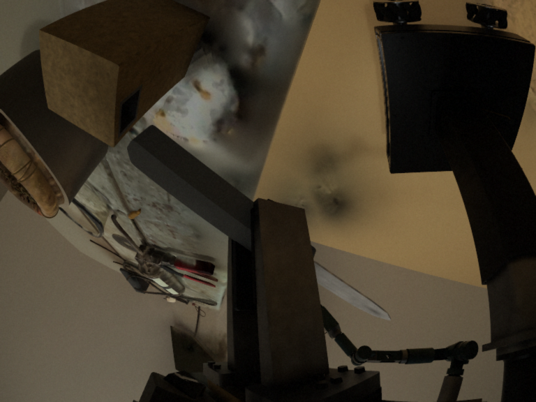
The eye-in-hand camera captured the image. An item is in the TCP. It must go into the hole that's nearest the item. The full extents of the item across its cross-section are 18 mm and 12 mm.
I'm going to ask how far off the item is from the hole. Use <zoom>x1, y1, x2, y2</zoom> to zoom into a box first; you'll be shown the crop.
<zoom>80, 60, 290, 270</zoom>
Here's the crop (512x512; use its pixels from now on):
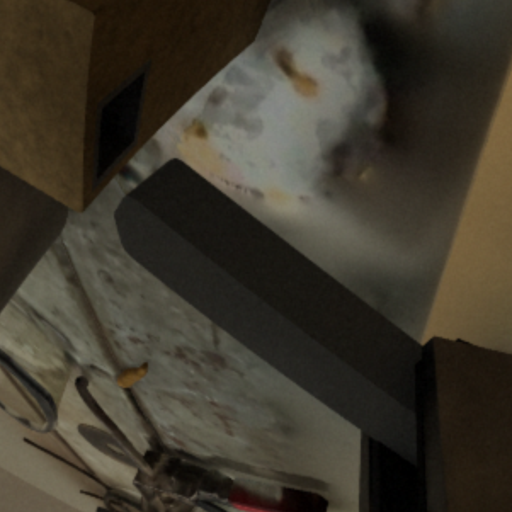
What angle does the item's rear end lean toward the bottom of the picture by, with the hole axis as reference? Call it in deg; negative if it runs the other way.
8
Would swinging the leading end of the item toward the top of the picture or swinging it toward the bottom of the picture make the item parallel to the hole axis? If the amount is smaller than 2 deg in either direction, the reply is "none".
down
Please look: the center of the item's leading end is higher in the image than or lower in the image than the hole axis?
lower
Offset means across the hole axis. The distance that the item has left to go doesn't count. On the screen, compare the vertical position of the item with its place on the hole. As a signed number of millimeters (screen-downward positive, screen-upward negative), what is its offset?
+9.7 mm
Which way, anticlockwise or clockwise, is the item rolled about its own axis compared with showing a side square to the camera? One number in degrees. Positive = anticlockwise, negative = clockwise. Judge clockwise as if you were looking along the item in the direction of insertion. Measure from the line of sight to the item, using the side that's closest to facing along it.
-31
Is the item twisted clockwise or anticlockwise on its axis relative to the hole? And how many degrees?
1 deg anticlockwise
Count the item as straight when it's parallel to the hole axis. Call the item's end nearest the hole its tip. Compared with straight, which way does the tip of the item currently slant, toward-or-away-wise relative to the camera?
Away from the camera
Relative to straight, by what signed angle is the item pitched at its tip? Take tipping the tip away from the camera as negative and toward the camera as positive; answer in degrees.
-6°
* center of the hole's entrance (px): (119, 126)
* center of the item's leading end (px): (136, 195)
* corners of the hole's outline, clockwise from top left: (102, 108), (145, 70), (134, 140), (97, 179)
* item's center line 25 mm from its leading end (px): (236, 274)
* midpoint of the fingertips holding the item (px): (449, 388)
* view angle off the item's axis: 67 deg
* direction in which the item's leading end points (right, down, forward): [-0.78, -0.59, -0.20]
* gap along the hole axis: 10.6 mm
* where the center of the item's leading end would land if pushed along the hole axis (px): (92, 170)
